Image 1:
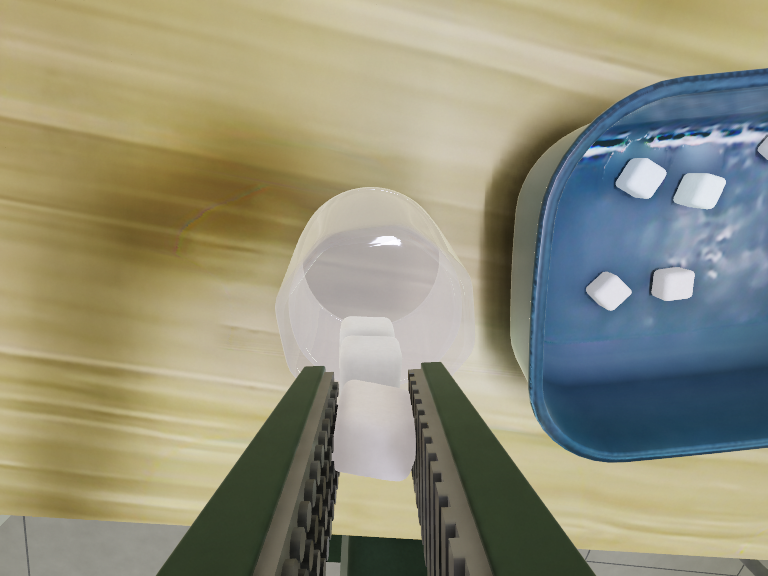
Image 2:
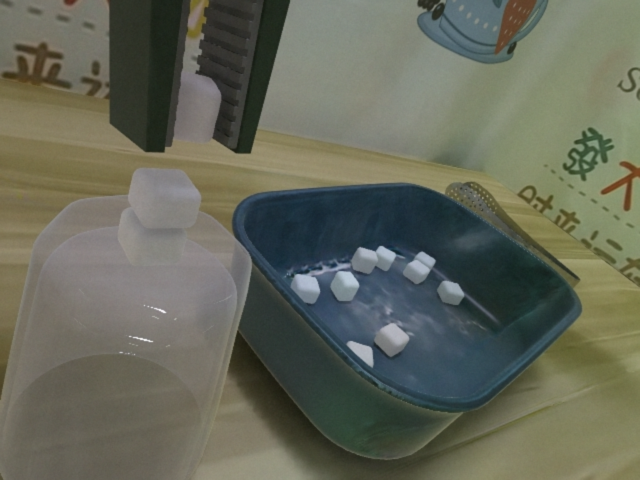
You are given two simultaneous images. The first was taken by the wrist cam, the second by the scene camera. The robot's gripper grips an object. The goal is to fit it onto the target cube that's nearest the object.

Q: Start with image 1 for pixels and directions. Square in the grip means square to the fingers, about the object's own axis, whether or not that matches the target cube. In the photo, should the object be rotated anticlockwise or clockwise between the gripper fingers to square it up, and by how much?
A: It should be rotated 15° anticlockwise between the fingers.

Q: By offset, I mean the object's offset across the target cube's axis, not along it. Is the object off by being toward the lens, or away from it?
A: Toward the lens, 2 mm.

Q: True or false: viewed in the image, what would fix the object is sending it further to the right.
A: False

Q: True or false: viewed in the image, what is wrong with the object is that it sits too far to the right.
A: True

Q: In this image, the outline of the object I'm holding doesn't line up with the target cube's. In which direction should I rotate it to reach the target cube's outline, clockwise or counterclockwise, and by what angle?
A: Counterclockwise, 10°.

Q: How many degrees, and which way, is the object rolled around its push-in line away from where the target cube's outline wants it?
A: 10° clockwise.
